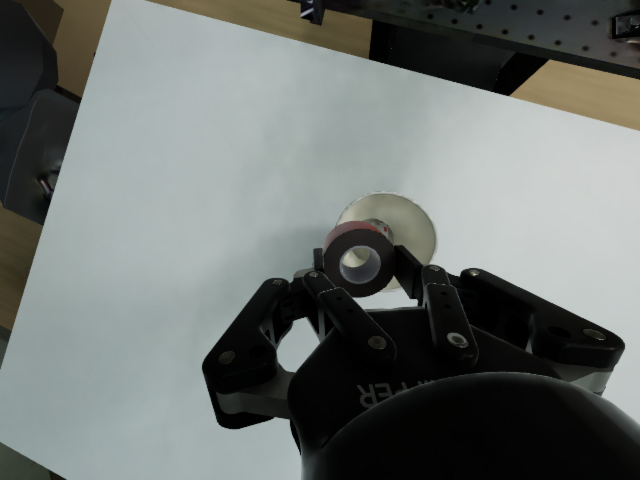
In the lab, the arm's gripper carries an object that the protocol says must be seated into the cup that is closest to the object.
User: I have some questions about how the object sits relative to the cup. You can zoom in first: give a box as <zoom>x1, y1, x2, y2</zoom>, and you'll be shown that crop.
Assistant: <zoom>190, 120, 470, 400</zoom>
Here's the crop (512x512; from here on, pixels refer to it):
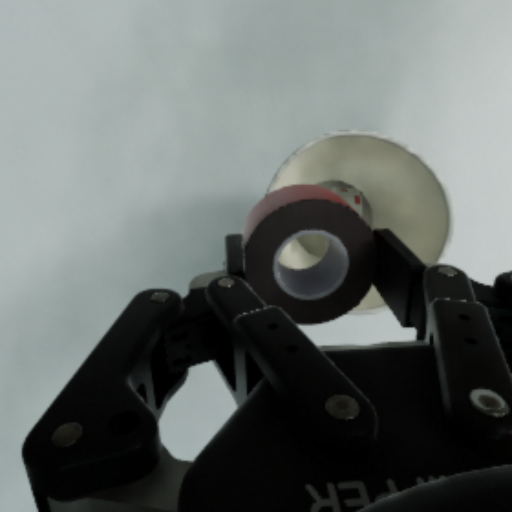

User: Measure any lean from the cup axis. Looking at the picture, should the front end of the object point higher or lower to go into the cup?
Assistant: lower

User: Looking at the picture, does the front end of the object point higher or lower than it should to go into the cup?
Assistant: higher

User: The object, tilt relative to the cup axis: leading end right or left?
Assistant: Left

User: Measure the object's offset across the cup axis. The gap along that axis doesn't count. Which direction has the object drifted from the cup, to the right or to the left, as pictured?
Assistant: It has drifted to the left.

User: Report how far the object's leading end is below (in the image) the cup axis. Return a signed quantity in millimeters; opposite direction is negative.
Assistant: 9

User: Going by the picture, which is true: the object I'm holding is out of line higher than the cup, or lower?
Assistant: lower

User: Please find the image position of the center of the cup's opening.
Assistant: (355, 221)

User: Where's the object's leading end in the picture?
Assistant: (300, 242)

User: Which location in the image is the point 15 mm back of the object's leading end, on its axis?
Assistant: (306, 255)

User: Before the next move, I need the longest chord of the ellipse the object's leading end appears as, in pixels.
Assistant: 121 px

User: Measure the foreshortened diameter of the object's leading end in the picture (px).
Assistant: 111 px

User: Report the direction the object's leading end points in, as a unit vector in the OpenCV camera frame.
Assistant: [-0.03, -0.30, 0.95]

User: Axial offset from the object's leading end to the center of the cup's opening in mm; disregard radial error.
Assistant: Hard to tell from nearly end-on: roughly 2 to 24 mm. A look from the side would help.

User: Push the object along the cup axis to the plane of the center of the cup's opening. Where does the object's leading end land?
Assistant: (299, 240)
